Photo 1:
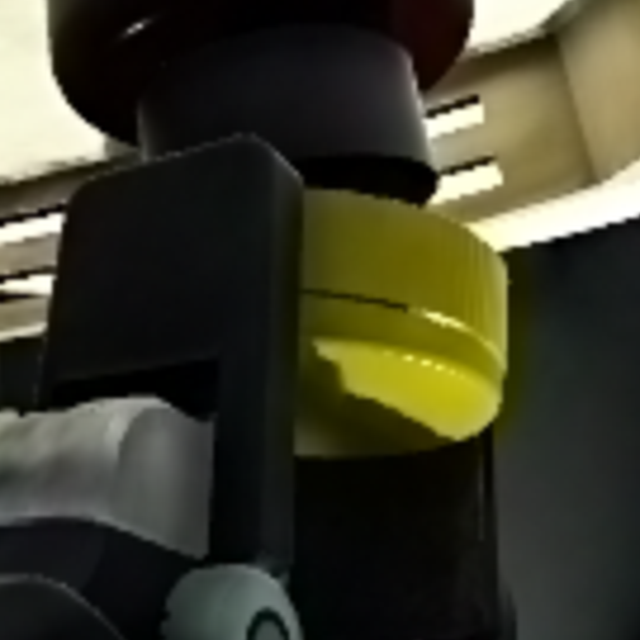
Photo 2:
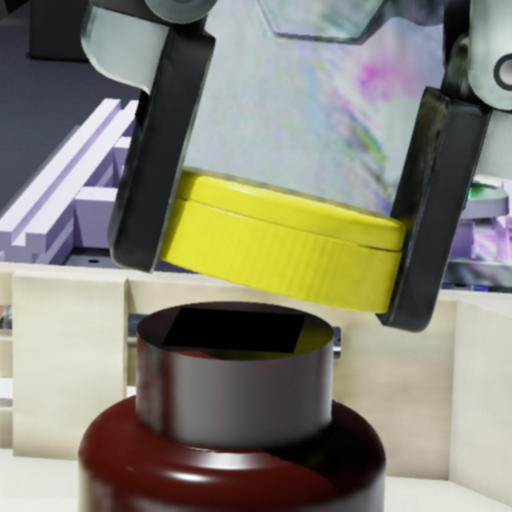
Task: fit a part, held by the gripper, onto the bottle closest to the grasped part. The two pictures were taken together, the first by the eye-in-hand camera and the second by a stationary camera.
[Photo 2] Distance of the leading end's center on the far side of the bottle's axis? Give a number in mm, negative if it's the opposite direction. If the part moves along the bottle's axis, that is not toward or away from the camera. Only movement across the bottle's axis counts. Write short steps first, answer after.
Photo 2: leading end at (267, 280), bottle at (235, 329)
Photo 1: leading end at (311, 276), bottle at (297, 213)
Let g be the gap along the axis, d the offset away from photo 2's camera, and s the offset to the right in photo 2
s ≈ 4.9 mm
In photo 2 it looks 8.0 mm out along the axis: 0.95 g + 0.3 d = 8.0
In photo 1 it looks 0.2 mm across the axis (right is positive): -0.94 d - 0.33 s = 0.2
Solving: g = 9.0 mm, d = -1.9 mm
Final answer: -1.9
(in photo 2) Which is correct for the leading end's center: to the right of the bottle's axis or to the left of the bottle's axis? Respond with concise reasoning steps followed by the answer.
Leading end at (267, 280), bottle at (235, 329)
Gap along the axis ≈ 9.0 mm
Pushed straight on, it lands at (265, 334)
Its miss has a component of 30.5 px to the right
Scale that way ≈ 6.17 px/mm
Offset = 30.5 / 6.17 = 4.9 mm
Final answer: right
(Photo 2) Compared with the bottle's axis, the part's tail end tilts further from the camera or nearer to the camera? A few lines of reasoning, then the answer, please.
If it were straight, the part would be seen about 74° from end-on
It's seen about 85° from end-on
Its tail end leans 85 - 74 = 11° further from the camera, so its leading end points nearer to the camera
Final answer: further
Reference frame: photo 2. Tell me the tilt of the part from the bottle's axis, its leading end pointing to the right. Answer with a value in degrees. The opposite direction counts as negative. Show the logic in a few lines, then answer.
Leading end at (267, 280)
10 mm back along its center line: (282, 220)
If it were straight, that would be at (269, 220)
The difference has a component of 13.7 px to the right
At about 6.26 px/mm, that's 13.7 / 6.26 = 2.2 mm
Its tail end leans asin(2.2 / 10) = 13° that way, so its leading end points to the left
Final answer: -13
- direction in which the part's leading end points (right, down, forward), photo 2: [-0.25, 0.97, 0.07]
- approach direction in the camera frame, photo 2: [-0.03, 0.96, 0.26]
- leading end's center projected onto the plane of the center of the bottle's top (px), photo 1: (296, 197)
